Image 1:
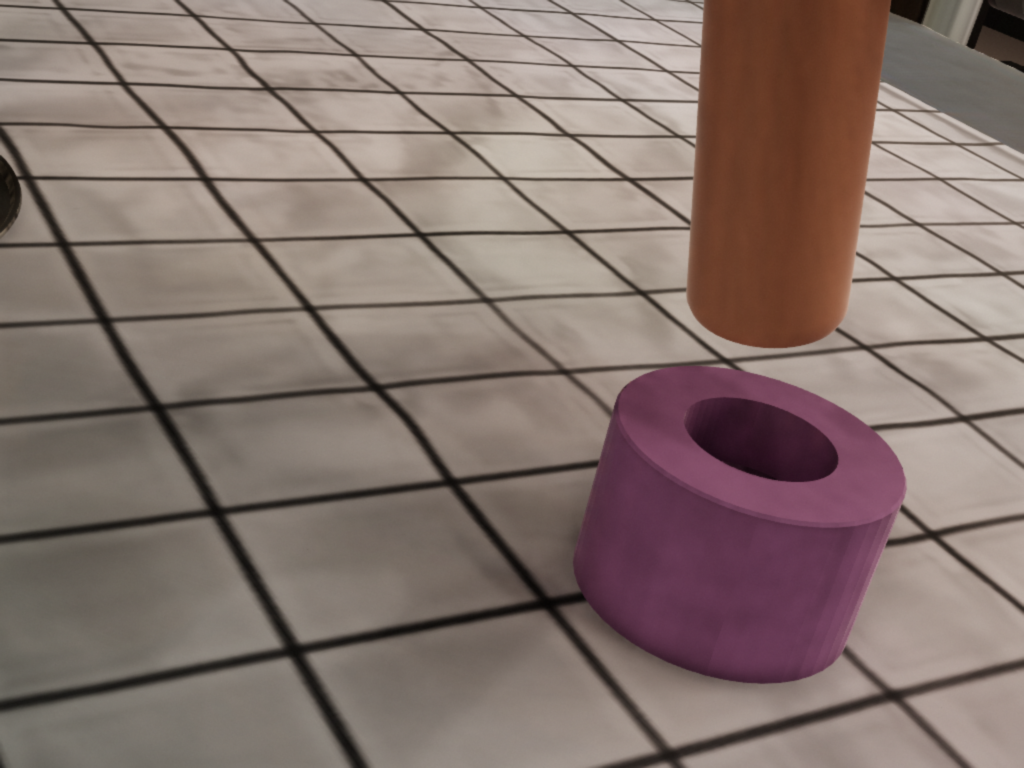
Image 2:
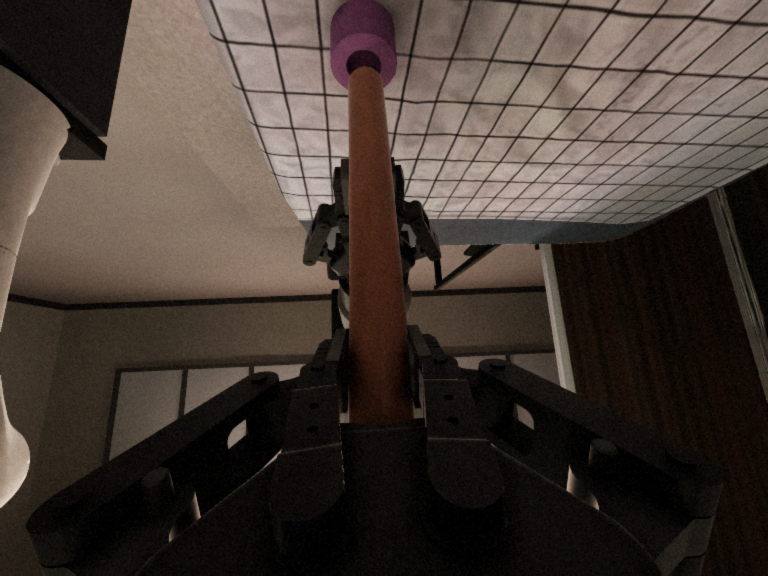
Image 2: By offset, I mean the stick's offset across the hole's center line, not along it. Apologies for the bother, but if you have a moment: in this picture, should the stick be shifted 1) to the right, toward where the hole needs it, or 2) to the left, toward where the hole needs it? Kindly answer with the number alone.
2
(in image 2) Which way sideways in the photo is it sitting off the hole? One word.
right
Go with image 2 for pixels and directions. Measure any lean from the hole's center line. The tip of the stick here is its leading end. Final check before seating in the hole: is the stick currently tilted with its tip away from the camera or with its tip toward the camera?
It is tilted with its tip 15° away from the camera.
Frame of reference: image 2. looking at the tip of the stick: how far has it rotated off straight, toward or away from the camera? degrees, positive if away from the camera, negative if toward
+15°
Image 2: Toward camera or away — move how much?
8.6 mm away from the camera.
